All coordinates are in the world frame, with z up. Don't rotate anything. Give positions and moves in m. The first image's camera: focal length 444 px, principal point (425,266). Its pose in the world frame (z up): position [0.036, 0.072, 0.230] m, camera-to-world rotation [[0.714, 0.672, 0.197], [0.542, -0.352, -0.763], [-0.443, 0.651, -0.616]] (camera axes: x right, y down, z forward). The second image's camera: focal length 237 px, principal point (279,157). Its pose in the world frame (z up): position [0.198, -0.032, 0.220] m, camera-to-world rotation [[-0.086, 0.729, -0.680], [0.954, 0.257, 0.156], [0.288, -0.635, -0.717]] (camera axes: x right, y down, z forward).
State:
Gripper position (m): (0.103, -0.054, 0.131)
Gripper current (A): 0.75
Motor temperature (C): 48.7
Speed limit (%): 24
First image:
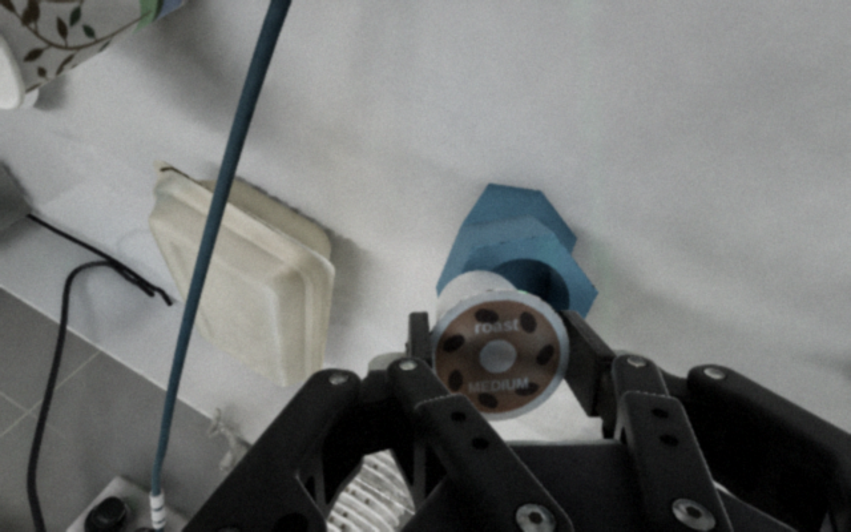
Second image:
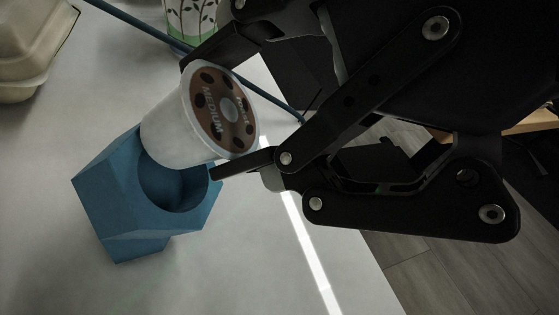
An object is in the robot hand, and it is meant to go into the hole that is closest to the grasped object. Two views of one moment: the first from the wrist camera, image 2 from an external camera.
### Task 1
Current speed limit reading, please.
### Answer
24%
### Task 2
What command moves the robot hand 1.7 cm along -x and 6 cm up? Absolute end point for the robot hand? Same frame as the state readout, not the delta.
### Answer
(0.086, -0.054, 0.191)
